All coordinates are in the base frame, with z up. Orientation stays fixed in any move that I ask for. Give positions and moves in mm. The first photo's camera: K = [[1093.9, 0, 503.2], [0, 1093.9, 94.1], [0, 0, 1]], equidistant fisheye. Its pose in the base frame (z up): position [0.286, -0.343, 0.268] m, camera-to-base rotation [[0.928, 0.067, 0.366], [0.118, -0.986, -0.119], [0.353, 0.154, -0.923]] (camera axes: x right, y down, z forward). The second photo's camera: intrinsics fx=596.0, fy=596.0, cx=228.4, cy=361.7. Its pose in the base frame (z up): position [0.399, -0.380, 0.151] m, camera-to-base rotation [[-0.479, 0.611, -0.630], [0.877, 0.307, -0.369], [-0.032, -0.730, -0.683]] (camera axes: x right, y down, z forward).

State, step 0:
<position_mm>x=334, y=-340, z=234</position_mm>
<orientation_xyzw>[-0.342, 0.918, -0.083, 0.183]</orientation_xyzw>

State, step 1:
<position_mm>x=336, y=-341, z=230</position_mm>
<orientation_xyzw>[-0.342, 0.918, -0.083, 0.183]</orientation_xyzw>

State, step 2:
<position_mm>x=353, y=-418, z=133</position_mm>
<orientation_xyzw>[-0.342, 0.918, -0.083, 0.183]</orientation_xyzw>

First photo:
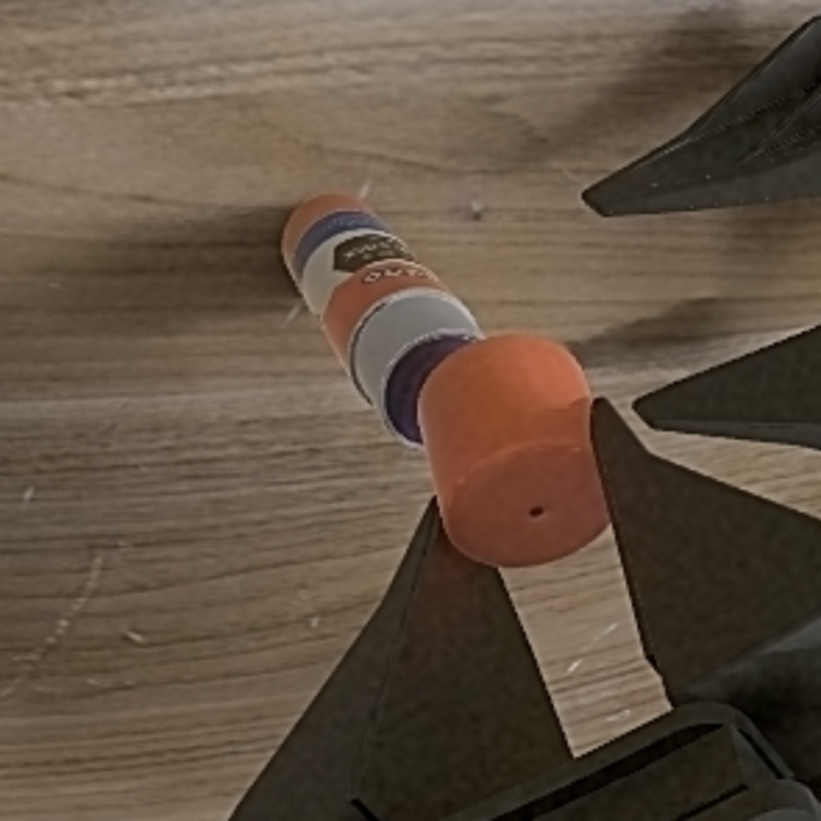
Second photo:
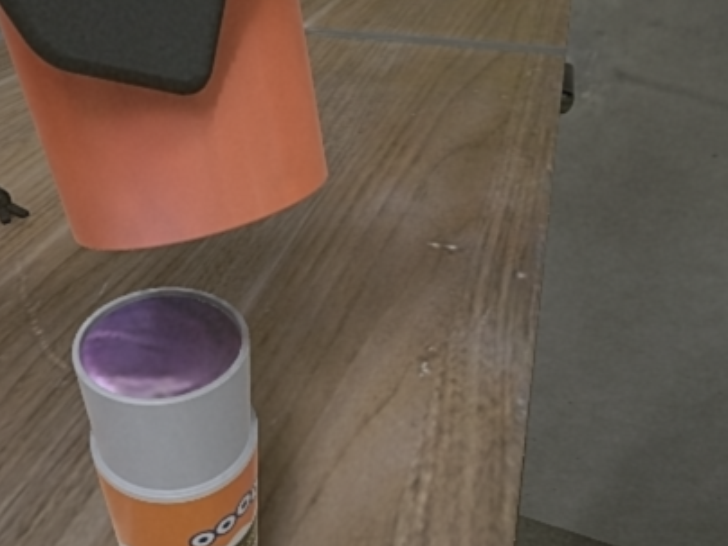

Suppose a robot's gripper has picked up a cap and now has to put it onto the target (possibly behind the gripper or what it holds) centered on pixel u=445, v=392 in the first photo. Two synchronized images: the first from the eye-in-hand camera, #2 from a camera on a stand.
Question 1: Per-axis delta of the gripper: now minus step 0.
x=19, y=-78, z=-101

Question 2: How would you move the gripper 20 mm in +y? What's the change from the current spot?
x=0, y=20, z=0

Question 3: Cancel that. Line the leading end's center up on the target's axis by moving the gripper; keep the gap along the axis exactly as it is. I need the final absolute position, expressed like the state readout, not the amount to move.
x=352, y=-427, z=133
